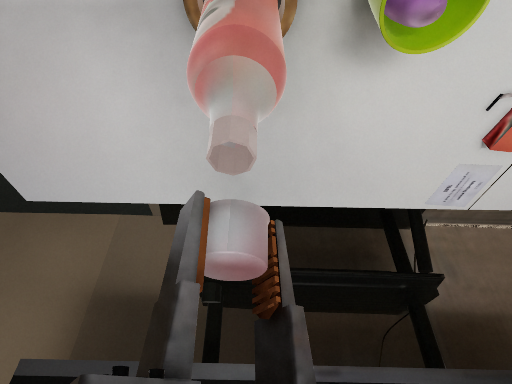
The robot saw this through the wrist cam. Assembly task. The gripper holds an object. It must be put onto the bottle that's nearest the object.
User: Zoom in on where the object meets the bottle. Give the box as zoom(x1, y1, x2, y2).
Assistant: zoom(160, 80, 360, 280)
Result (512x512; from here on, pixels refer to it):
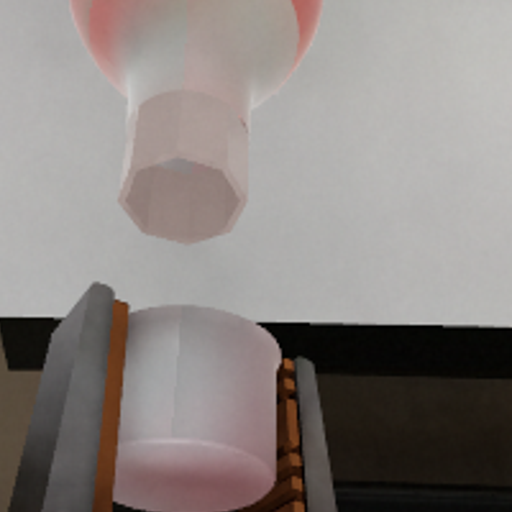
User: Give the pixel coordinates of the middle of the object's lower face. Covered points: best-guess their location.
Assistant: (188, 357)
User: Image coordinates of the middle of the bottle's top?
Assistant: (182, 201)
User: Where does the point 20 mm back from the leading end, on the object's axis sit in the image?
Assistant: (180, 468)
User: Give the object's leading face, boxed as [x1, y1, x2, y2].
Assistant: [94, 305, 280, 400]
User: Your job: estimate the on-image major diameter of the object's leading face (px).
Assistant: 186 px
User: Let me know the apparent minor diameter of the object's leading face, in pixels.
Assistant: 94 px
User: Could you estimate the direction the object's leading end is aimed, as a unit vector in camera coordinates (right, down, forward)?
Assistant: [0.02, -0.81, 0.58]
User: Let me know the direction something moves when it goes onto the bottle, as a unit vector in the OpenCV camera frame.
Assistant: [0.01, -0.77, 0.63]
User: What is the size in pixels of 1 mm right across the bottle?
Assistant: 5.3
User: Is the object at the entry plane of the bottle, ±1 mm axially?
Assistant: no
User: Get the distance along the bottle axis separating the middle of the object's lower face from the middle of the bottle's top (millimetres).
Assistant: 30.4 mm
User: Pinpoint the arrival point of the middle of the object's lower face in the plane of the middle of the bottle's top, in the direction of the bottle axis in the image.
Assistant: (196, 227)
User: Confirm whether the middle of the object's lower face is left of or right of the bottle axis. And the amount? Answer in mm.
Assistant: right, 3.1 mm
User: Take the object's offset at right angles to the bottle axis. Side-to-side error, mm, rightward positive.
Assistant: 3.1 mm
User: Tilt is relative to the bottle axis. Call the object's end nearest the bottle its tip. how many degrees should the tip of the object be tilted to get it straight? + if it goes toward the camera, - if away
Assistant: -4°
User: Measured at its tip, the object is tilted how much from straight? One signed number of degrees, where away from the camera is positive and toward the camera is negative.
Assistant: -4°
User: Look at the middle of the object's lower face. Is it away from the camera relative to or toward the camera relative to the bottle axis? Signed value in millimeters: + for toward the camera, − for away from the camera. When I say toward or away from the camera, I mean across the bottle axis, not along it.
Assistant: -6.9
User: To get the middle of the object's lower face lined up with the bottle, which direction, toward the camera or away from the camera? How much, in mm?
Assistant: toward, 6.9 mm
